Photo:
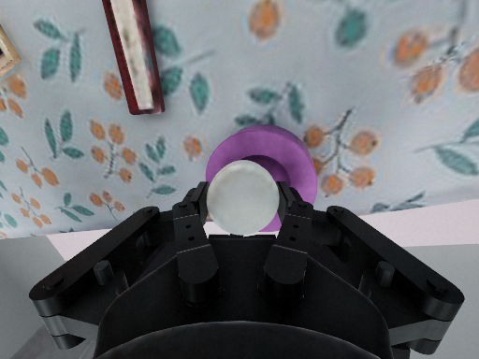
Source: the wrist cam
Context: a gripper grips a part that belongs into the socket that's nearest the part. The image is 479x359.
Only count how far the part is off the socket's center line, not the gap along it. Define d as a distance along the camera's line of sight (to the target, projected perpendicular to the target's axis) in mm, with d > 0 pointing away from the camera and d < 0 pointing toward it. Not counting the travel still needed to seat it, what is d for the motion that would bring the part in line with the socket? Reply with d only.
-4

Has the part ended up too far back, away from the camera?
Yes

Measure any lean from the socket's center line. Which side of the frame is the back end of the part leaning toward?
Right

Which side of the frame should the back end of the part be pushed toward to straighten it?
Left

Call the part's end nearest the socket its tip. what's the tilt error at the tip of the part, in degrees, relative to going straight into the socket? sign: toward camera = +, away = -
-12°

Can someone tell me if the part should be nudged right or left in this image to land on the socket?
It should be nudged right.
